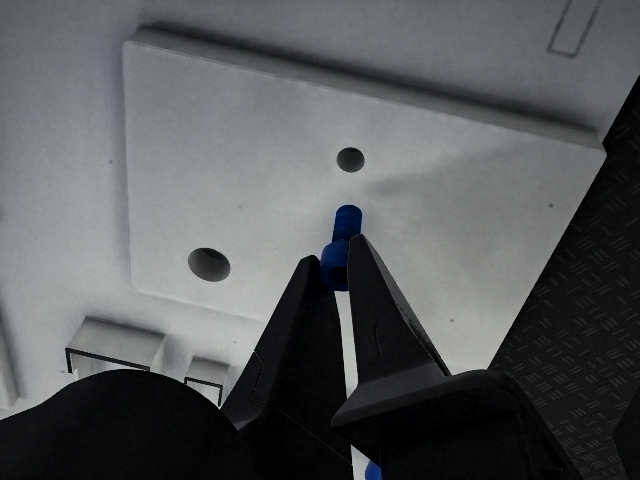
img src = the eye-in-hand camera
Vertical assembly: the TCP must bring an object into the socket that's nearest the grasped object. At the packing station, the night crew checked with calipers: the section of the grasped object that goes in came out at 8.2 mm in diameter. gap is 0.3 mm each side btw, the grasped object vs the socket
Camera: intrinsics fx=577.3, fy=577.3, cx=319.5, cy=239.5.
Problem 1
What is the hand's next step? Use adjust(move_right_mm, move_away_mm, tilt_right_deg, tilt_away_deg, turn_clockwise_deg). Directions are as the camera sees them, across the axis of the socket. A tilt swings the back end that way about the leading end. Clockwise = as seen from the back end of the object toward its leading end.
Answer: adjust(-2.7, -10.9, -2, -3, 0)
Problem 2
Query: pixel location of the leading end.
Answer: (349, 213)
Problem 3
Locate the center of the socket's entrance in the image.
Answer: (350, 160)
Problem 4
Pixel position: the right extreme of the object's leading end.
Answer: (362, 216)
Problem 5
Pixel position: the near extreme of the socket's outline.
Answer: (352, 148)
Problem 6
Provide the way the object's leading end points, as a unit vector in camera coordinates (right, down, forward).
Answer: [0.12, -0.65, 0.75]
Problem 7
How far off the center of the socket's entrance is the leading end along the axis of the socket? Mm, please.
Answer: 14.3 mm
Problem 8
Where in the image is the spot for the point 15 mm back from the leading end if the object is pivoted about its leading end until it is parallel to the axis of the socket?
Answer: (344, 242)
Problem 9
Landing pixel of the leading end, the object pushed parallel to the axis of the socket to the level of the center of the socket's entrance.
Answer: (353, 189)
